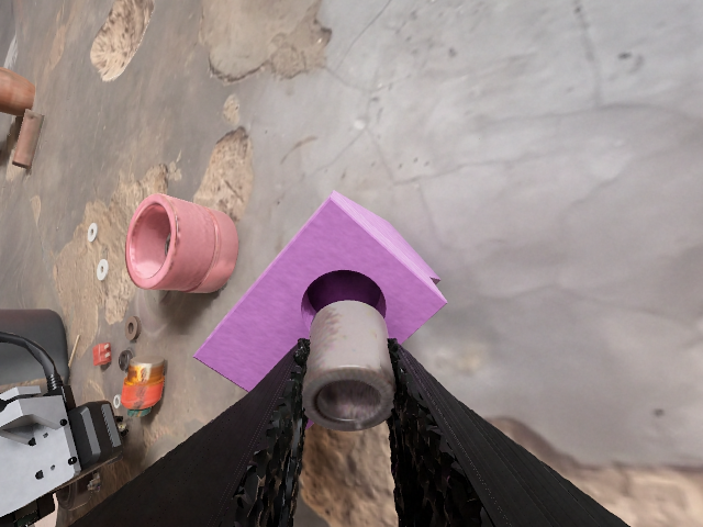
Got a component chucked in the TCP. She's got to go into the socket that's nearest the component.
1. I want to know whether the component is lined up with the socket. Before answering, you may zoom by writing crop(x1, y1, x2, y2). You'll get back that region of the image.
crop(210, 170, 440, 400)
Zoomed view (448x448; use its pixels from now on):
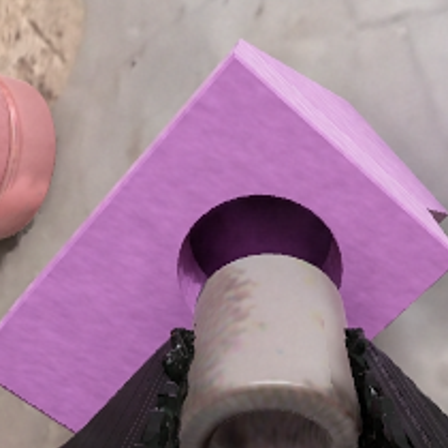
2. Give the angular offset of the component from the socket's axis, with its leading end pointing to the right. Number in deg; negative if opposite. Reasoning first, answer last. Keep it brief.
Leading end at [269, 312]
20 mm back along its center line: [269, 400]
If it were straight, that would be at [270, 384]
The difference has a component of 0.1 px to the left
At about 6.47 px/mm, that's 0.1 / 6.47 = 0.0 mm
Its rear end leans asin(0.0 / 20) = 0° that way
Final answer: 0
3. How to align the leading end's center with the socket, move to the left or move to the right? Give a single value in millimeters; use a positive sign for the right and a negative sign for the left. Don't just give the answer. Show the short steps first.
Leading end at [269, 312], socket at [260, 272]
Gap along the axis ≈ 5.9 mm
Pushed straight in, it lands at [268, 296]
Its miss has a component of 8.9 px to the right
Scale that way ≈ 5.13 px/mm
Offset = 8.9 / 5.13 = 1.7 mm
Final answer: -1.7
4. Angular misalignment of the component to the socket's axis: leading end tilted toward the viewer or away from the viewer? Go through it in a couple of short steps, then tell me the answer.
Leading end at [269, 312]
20 mm back along its center line: [269, 400]
If it were straight, that would be at [270, 384]
The difference has a component of 17.5 px away from the viewer
At about 5.37 px/mm, that's 17.5 / 5.37 = 3.3 mm
Its rear end leans asin(3.3 / 20) = 9° that way, so its leading end points toward the viewer
Final answer: toward
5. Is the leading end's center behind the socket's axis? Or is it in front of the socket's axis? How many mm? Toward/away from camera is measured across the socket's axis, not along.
behind, 5.2 mm
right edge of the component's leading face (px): [343, 312]
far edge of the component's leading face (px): [268, 367]
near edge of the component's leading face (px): [269, 251]
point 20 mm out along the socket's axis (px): [259, 332]
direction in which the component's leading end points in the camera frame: [-0.01, -0.48, 0.88]
